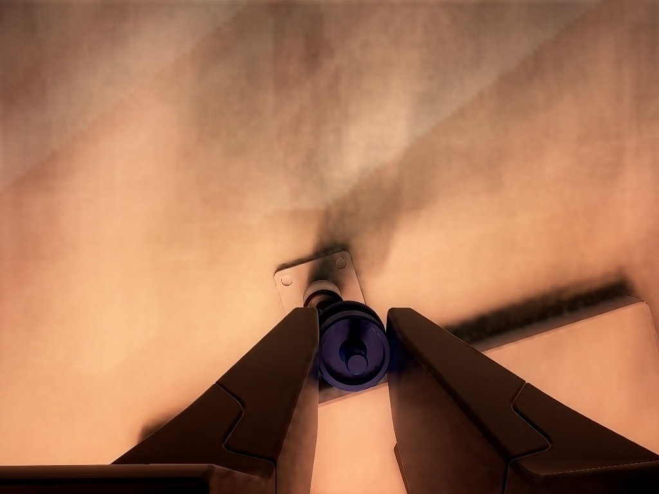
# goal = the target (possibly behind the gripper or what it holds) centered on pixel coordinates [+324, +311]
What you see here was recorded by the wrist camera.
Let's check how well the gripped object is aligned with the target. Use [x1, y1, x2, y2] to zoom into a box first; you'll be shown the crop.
[270, 240, 420, 390]
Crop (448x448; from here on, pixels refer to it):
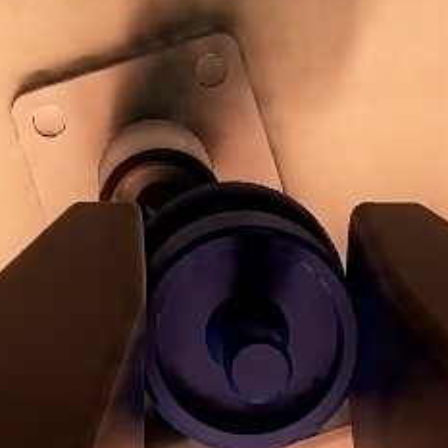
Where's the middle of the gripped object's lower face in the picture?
(232, 289)
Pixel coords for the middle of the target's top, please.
(161, 212)
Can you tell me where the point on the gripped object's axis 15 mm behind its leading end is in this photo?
(249, 342)
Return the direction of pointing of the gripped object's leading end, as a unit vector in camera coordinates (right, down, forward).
[-0.04, -0.05, 1.00]
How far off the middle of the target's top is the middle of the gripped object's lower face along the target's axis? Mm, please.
Can't tell exactly from nearly end-on: about 0 to 7 mm. A look from the side would settle it.
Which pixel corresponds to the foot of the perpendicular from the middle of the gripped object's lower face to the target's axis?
(162, 214)
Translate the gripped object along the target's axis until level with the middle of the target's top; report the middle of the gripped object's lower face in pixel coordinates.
(231, 287)
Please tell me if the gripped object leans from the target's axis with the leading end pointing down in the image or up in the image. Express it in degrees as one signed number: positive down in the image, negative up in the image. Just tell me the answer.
1
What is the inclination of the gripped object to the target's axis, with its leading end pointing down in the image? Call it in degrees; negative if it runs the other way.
1
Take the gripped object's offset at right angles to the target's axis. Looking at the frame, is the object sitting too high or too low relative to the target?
Too low
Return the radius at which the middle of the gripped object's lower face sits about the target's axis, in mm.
6.7
